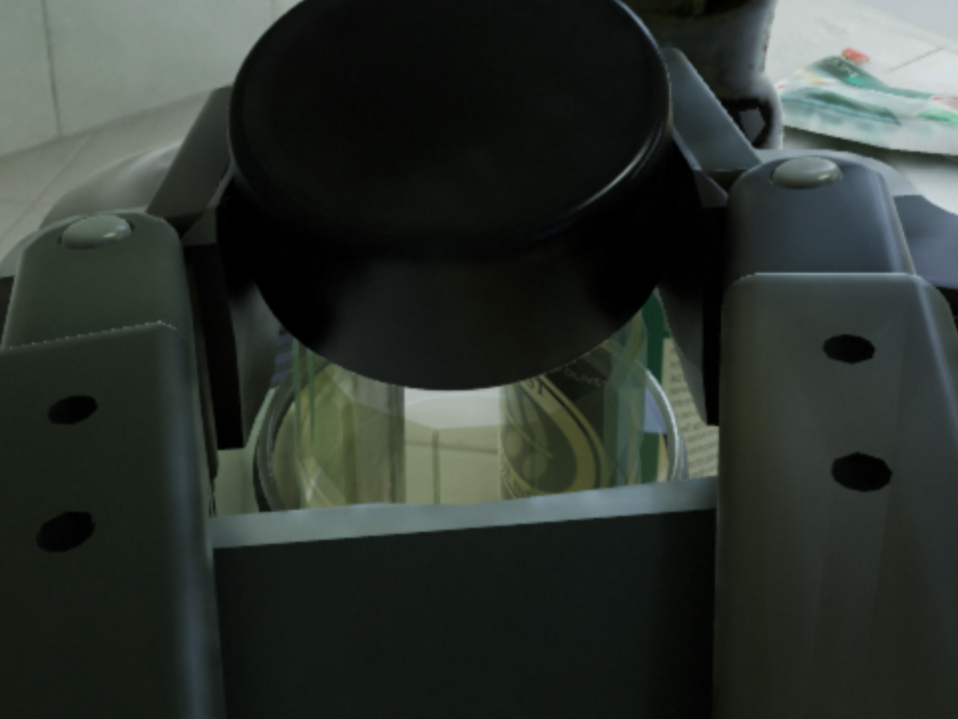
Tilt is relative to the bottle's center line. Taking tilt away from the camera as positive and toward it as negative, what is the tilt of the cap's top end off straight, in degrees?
-15°

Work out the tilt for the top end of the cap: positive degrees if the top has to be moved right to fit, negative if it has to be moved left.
+3°

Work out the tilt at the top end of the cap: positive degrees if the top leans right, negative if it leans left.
-3°

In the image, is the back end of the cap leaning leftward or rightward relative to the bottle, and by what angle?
Leftward, 3°

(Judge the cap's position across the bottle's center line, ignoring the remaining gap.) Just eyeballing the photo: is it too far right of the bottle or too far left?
It's too far left.

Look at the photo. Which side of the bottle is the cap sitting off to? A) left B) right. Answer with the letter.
A

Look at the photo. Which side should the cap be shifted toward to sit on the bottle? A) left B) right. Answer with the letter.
B
